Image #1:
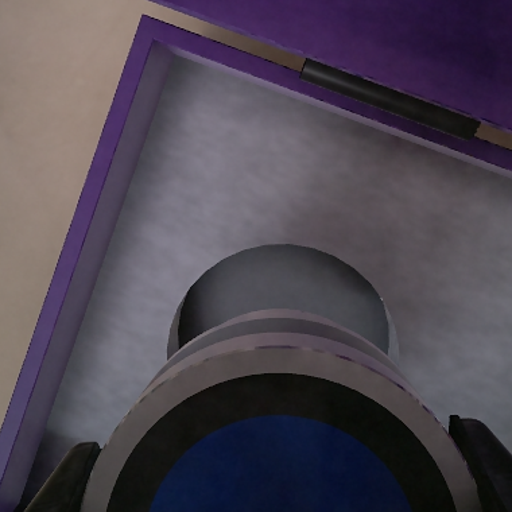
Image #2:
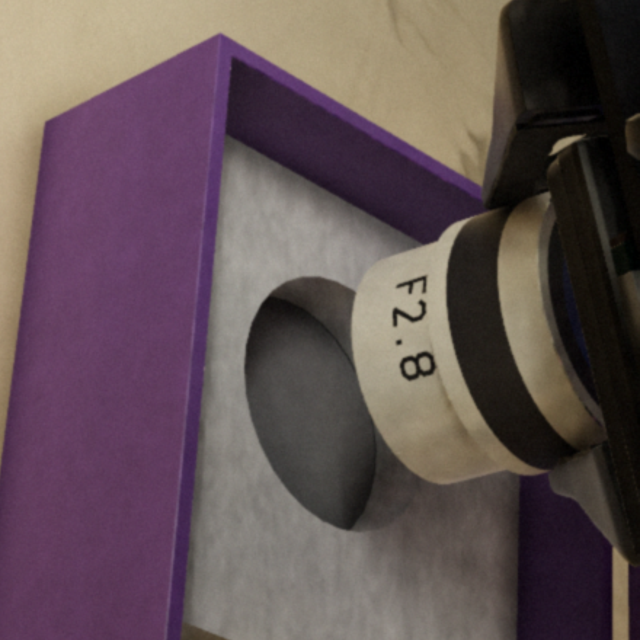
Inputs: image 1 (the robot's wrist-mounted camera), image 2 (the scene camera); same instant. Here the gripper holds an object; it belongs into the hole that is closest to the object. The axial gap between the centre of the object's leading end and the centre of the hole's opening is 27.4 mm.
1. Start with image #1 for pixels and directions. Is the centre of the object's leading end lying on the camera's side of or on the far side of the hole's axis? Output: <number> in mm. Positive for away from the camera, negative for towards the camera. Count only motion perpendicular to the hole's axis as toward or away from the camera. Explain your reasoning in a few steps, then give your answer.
Image #1: leading end at [280, 428], hole at [281, 358]
Image #2: leading end at [419, 370], hole at [338, 402]
Let g be the gap along the axis, d the offset away from image #1's camera, and s the offset to the right in image #1
s ≈ 0.1 mm
In image #1 it looks 13.8 mm out along the axis: 0.35 g + 0.94 d = 13.8
In image #2 it looks 18.2 mm out along the axis: 0.77 g - 0.62 d - 0.15 s = 18.2
Solving: g = 27.3 mm, d = 4.5 mm
=> 4.5
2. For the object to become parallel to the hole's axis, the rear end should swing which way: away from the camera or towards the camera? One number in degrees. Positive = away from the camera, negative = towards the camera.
7
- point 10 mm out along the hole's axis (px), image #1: [281, 374]
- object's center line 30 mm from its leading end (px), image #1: [280, 497]
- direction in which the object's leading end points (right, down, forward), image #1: [0.04, 0.03, 1.00]
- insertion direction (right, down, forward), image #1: [0.05, -0.09, 0.99]
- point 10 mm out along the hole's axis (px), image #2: [372, 390]
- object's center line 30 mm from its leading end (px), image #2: [542, 334]
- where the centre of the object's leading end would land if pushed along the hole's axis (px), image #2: [324, 402]
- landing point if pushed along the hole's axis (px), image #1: [281, 376]
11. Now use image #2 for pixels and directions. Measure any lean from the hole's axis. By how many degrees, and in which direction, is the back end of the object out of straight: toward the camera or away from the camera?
7°, away from the camera
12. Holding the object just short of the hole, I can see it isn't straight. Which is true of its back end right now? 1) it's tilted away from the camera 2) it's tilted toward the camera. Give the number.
1
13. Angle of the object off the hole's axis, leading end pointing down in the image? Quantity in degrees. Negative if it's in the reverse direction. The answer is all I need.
-2
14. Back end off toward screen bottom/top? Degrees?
Toward screen bottom, 2°
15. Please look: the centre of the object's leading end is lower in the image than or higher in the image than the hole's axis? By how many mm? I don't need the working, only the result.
higher, 1.0 mm
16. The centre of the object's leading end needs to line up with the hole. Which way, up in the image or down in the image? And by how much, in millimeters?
down, 1.0 mm
